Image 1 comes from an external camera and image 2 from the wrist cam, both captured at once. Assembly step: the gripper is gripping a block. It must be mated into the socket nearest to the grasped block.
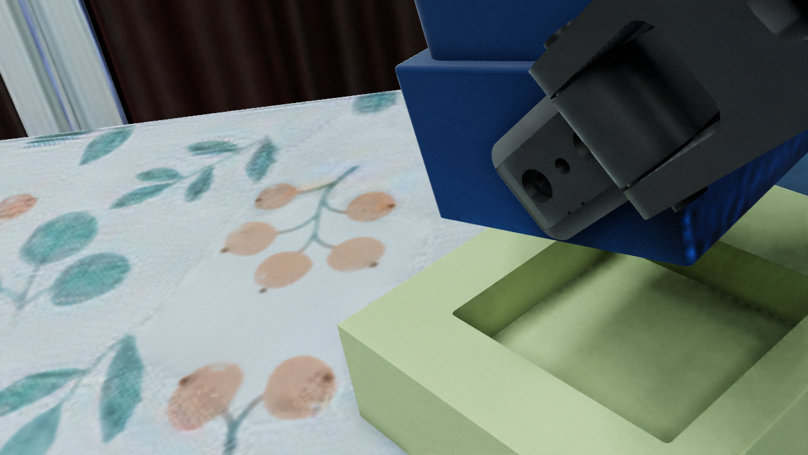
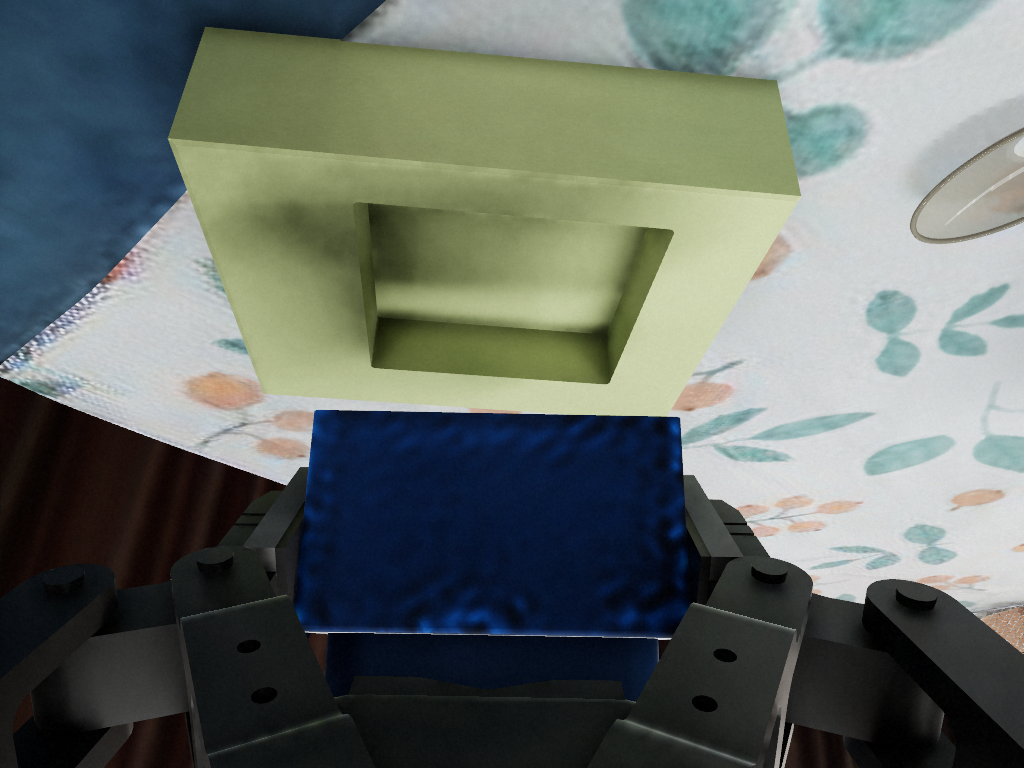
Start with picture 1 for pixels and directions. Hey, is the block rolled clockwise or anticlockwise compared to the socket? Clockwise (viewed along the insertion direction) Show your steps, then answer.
Across its leading end, its midline runs from (525, 154) to (777, 182)
Matched to the socket, that would run from (533, 149) to (770, 188)
So it's rolled about 5° anticlockwise
Final answer: Anticlockwise
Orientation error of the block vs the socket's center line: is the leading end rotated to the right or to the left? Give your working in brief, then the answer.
Leading end at (636, 166)
10 mm back along its center line: (628, 124)
If it were straight, that would be at (635, 125)
The difference has a component of 7.6 px to the left
At about 4.87 px/mm, that's 7.6 / 4.87 = 1.6 mm
Its rear end leans asin(1.6 / 10) = 9° that way, so its leading end points to the right
Final answer: Right
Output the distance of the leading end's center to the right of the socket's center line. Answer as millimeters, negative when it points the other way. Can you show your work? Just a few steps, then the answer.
Leading end at (636, 166), socket at (637, 300)
Gap along the axis ≈ 38.0 mm
Pushed straight in, it lands at (638, 302)
Its miss has a component of 0.9 px to the right
Scale that way ≈ 4.28 px/mm
Offset = 0.9 / 4.28 = 0.2 mm
Final answer: 0.2
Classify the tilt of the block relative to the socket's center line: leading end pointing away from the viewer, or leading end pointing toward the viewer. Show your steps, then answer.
Leading end at (636, 166)
10 mm back along its center line: (628, 124)
If it were straight, that would be at (635, 125)
The difference has a component of 2.0 px away from the viewer
At about 2.24 px/mm, that's 2.0 / 2.24 = 0.9 mm
Its rear end leans asin(0.9 / 10) = 5° that way, so its leading end points toward the viewer
Final answer: Toward
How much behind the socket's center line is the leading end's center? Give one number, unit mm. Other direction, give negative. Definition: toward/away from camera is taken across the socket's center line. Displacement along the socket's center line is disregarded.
-0.6
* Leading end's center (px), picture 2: (498, 456)
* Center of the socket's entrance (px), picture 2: (502, 308)
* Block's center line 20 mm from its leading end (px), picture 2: (496, 553)
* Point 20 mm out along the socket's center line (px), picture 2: (499, 382)
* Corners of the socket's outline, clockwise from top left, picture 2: (352, 201), (675, 229), (608, 384), (371, 367)
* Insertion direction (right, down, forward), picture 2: [0.02, -0.87, 0.49]
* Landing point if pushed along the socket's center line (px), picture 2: (503, 307)
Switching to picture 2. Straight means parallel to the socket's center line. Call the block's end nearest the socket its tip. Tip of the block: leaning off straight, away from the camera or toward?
Toward
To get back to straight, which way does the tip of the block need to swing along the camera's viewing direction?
Away from the camera
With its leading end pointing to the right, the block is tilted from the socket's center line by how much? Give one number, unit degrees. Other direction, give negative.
-1
